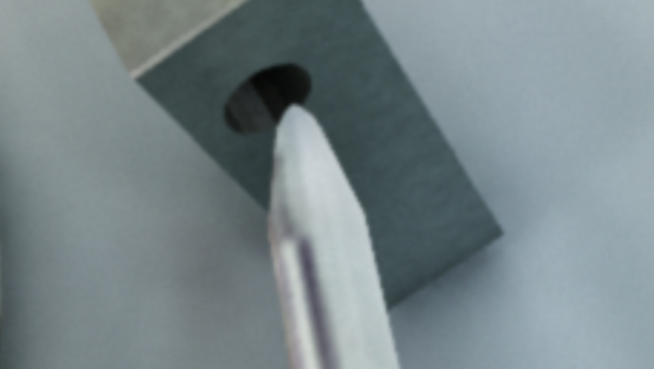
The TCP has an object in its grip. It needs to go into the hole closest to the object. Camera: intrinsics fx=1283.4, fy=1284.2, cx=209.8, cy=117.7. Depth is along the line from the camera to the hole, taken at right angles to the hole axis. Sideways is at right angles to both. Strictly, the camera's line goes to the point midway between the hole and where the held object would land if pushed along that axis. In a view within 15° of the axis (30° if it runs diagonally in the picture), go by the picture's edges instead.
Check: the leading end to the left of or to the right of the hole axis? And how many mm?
right, 2 mm
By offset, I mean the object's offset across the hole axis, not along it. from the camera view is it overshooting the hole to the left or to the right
to the right
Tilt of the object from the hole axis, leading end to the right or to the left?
right
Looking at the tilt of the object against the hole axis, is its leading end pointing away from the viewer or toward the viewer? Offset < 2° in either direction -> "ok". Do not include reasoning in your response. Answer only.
away
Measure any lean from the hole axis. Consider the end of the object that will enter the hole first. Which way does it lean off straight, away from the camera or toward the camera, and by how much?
Away from the camera, 9°
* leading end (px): [293, 108]
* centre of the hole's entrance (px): [267, 99]
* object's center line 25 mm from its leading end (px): [338, 341]
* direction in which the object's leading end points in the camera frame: [-0.10, -0.73, 0.67]
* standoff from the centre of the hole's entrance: 2 mm
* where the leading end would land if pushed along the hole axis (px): [283, 93]
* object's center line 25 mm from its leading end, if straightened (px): [432, 326]
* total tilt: 18°
